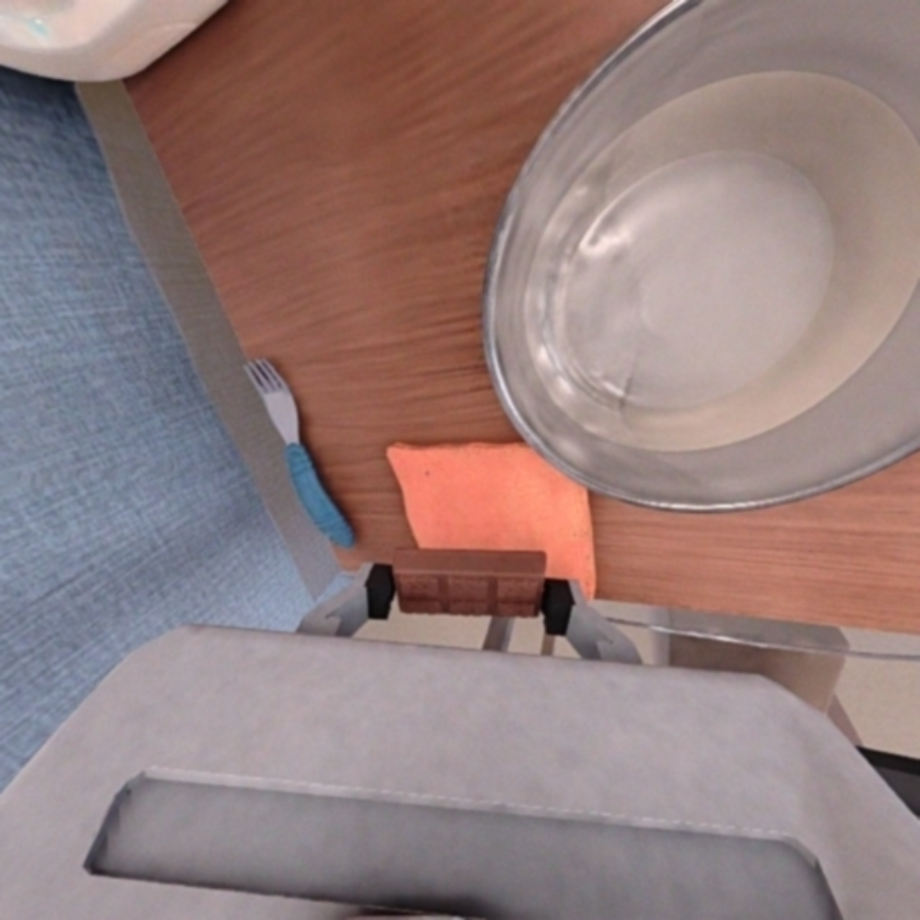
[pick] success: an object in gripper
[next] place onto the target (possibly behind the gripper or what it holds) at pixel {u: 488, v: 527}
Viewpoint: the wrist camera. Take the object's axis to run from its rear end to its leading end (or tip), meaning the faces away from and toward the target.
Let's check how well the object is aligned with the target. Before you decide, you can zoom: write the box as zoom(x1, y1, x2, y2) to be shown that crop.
zoom(300, 330, 640, 670)
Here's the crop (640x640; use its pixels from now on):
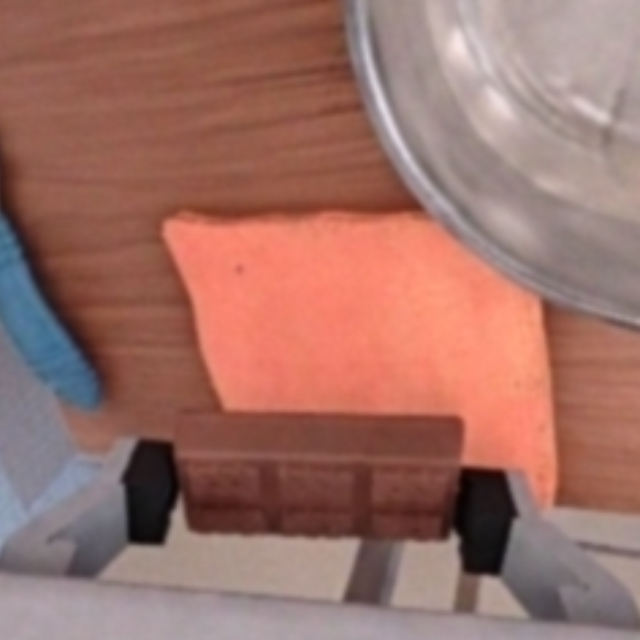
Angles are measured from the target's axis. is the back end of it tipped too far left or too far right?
right
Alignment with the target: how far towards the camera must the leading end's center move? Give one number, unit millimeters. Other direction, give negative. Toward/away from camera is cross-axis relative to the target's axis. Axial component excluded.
-2.3
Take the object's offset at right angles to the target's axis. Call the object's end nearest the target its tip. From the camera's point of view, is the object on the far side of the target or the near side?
The near side
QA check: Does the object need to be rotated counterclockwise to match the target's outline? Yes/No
Yes
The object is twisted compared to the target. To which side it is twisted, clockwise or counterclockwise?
Clockwise
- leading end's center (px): (317, 463)
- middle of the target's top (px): (355, 371)
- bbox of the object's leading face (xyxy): [172, 408, 465, 514]
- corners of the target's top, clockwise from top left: (155, 220), (527, 196), (553, 523), (244, 486)
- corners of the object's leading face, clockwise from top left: (172, 408), (465, 415), (451, 514), (189, 505)
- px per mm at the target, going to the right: 3.4
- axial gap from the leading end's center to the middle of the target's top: 38.8 mm
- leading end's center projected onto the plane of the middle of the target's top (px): (359, 367)
